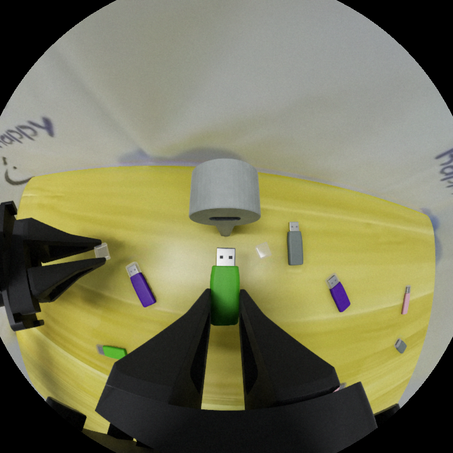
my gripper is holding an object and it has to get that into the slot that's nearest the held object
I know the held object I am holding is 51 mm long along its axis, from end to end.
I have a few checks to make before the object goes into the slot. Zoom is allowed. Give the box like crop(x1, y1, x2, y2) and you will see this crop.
crop(140, 180, 310, 350)
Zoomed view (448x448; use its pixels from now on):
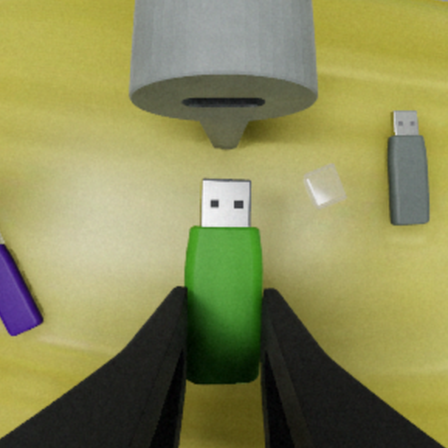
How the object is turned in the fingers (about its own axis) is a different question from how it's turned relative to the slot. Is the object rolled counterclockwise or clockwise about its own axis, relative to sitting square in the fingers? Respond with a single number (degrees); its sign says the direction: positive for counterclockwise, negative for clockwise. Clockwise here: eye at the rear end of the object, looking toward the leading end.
-8
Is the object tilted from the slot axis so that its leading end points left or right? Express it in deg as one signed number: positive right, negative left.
1
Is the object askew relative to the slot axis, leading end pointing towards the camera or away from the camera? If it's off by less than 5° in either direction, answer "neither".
neither
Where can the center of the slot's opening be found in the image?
(223, 102)
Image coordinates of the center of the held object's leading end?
(225, 179)
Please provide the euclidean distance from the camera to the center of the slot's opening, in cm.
11.5 cm
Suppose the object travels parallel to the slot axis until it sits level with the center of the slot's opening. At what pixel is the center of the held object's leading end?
(225, 102)
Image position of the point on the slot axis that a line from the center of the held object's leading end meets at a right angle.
(223, 179)
